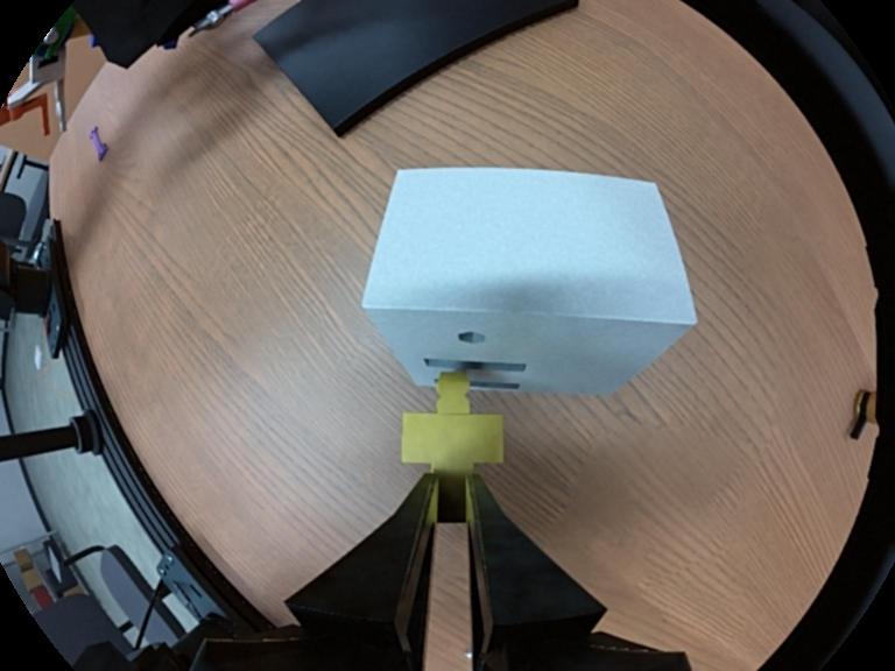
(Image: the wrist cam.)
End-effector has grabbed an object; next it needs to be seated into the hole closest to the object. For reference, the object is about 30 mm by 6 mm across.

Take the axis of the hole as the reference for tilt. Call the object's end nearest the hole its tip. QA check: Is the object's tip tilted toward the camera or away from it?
The tip is tilted 3° toward the camera.
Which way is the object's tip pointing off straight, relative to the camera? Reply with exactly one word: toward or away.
toward
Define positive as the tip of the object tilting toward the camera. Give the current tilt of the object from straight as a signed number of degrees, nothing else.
3
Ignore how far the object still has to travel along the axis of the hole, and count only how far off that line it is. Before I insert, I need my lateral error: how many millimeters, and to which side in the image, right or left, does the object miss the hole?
6.7 mm, left
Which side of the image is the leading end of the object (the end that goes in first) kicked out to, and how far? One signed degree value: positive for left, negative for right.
5°
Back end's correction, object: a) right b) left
b
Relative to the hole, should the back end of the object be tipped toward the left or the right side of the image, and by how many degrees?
Toward the left side, 5 degrees
